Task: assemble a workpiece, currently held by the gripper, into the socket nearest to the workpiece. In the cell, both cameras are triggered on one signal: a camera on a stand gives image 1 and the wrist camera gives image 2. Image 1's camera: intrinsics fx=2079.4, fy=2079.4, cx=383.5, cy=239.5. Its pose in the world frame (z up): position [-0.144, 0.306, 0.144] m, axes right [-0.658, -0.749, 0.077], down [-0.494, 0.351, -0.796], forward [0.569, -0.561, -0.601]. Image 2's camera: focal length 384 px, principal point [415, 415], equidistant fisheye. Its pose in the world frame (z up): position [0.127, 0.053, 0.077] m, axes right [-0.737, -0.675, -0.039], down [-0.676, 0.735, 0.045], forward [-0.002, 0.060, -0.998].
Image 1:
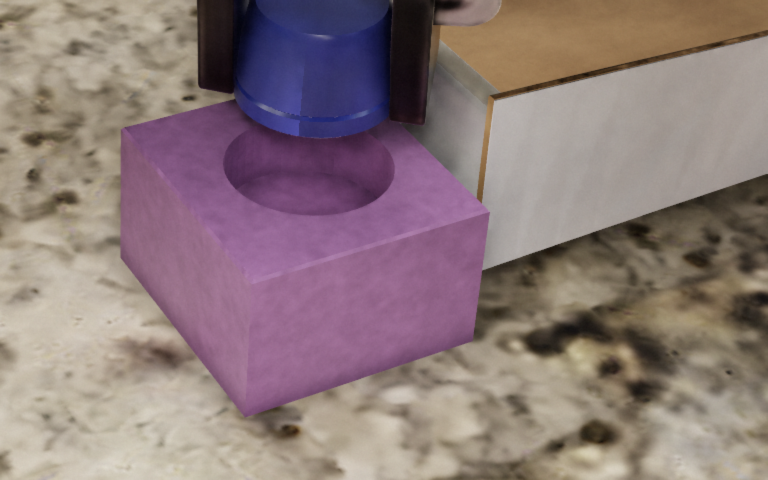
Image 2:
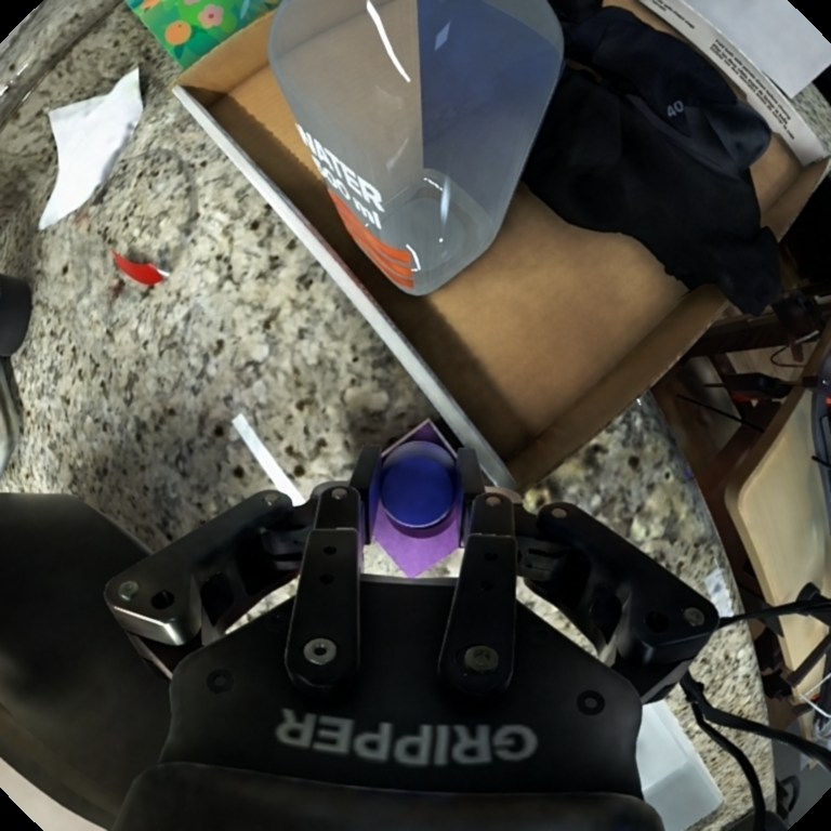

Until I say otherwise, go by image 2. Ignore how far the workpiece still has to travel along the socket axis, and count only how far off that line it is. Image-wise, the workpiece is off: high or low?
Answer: High

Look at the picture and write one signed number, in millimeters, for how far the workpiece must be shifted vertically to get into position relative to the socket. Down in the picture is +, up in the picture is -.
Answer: +13 mm

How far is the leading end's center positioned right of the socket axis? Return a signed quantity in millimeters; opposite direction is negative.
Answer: -1
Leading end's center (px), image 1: [315, 95]
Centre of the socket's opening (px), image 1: [309, 164]
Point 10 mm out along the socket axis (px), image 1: [312, 121]
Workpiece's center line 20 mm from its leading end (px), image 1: [321, 6]
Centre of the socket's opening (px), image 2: [421, 503]
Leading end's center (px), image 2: [418, 479]
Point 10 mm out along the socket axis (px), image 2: [421, 510]
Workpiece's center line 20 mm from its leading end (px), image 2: [417, 491]
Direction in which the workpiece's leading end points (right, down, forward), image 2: [0.04, -0.06, 1.00]
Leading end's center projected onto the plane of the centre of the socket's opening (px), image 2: [419, 475]
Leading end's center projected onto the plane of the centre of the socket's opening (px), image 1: [313, 128]
